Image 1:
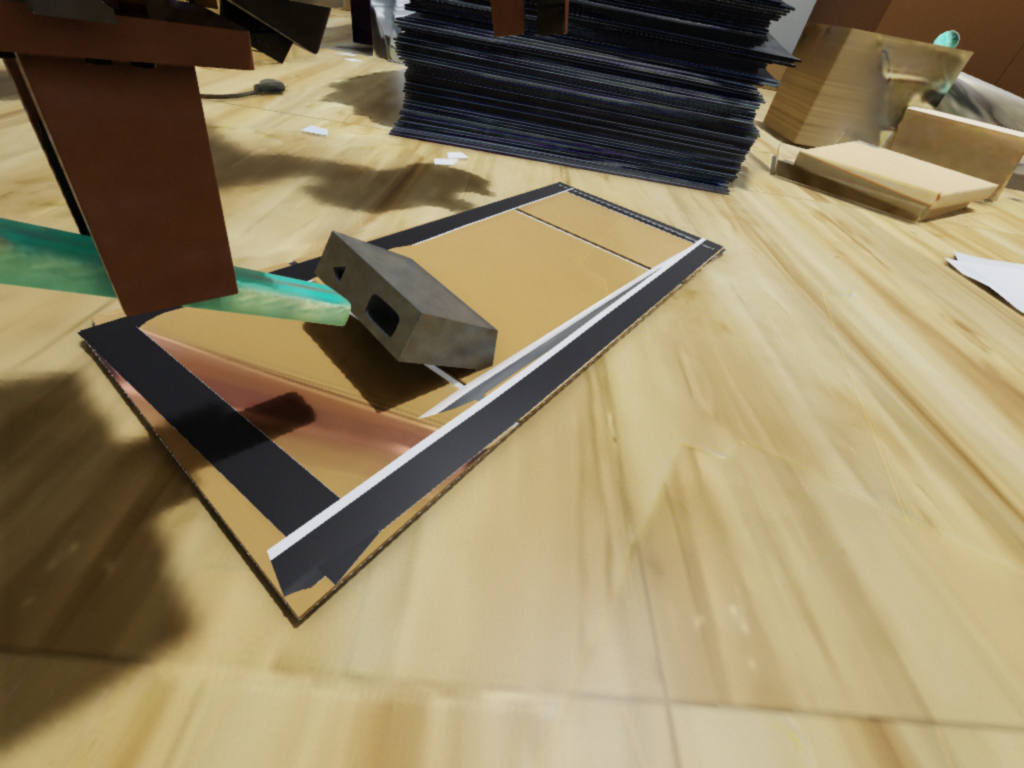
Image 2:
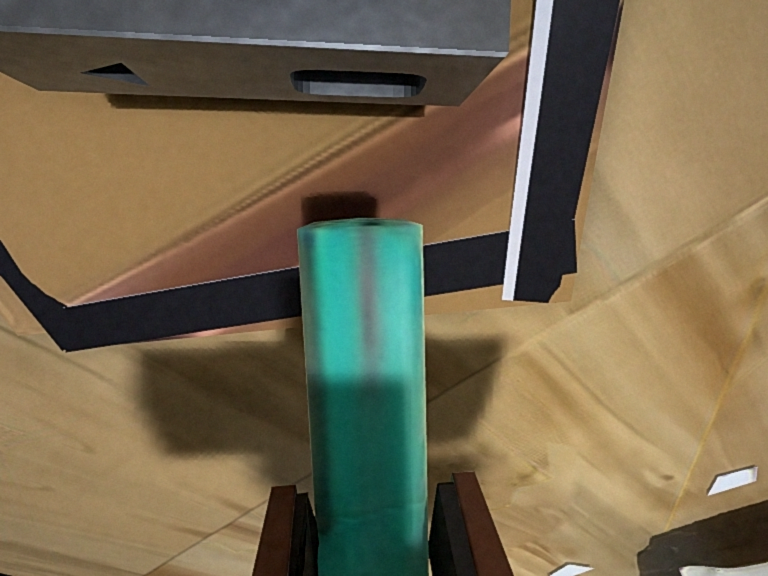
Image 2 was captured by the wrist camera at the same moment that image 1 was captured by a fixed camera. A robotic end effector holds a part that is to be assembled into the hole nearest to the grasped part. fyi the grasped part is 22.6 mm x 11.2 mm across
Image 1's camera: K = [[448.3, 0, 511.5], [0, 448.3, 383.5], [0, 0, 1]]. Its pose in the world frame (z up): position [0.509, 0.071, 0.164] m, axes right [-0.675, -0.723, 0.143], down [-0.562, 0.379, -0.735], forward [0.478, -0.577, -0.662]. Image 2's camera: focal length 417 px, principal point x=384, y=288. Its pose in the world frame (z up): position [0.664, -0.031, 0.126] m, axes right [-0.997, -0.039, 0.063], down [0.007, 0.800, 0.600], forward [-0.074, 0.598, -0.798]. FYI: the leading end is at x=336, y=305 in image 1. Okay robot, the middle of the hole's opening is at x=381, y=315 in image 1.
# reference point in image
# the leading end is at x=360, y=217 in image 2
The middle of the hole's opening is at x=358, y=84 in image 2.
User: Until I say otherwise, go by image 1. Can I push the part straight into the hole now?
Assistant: No. Twist the part 6° clockwise, as seen from its tail end. Then slide it straight in.
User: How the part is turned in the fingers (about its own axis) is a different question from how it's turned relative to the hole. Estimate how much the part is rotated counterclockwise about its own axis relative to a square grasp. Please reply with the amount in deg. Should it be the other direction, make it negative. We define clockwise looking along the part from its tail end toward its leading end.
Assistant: 5
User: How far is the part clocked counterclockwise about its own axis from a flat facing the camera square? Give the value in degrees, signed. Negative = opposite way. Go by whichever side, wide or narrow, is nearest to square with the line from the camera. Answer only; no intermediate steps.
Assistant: -18
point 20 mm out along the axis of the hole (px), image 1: x=343, y=307
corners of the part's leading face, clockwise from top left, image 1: x=326, y=283, x=355, y=304, x=347, y=329, x=318, y=306
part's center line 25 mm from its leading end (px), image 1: x=276, y=295
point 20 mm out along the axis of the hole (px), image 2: x=359, y=199
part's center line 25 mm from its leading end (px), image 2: x=365, y=349
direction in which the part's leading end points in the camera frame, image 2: [-0.03, -0.99, -0.15]
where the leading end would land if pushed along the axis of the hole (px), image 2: x=359, y=84
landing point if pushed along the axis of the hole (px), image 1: x=382, y=315
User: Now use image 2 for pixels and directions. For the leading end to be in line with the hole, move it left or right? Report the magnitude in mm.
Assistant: 0.2 mm left
